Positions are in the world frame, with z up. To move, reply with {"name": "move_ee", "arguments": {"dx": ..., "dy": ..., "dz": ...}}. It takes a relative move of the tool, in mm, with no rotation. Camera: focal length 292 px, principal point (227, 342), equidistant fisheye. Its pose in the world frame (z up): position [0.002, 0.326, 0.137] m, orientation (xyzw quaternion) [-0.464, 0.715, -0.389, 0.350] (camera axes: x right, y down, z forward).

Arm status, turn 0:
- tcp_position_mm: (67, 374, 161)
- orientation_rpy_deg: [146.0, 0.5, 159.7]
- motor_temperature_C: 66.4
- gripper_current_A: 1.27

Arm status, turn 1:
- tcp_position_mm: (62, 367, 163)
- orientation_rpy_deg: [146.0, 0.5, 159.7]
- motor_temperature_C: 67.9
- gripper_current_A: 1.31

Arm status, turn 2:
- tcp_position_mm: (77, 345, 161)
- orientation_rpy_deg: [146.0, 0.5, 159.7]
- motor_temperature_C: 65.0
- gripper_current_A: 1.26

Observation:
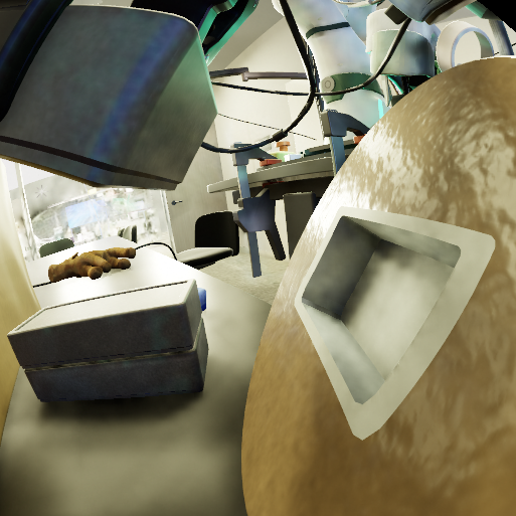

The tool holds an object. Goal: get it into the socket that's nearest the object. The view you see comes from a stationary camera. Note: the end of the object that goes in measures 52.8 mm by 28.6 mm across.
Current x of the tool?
77 mm
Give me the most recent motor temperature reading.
65.0 C
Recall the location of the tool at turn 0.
(67, 374, 161)
